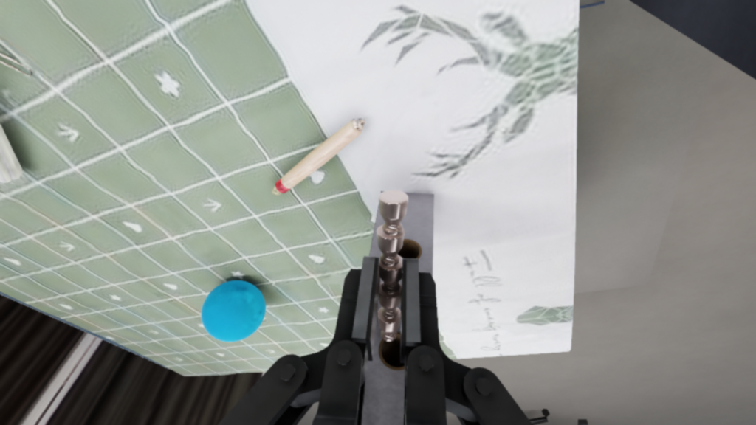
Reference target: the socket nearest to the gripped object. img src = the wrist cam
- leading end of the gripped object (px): (388, 335)
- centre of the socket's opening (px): (397, 350)
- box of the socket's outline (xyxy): [381, 334, 413, 367]
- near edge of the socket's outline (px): (398, 367)
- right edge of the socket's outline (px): (414, 350)
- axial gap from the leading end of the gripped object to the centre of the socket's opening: 9 mm
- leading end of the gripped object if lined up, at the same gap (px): (397, 343)
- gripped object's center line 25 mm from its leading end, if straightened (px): (387, 312)

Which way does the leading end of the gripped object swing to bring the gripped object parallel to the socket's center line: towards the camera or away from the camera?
away

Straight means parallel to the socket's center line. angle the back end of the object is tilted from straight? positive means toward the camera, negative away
-16°

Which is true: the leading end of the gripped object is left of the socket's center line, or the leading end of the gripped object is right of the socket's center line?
left

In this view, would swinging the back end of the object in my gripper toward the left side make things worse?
No

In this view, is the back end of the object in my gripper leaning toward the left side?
No

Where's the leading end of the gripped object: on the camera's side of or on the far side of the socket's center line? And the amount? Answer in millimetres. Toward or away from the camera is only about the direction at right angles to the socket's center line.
4 mm to the far side
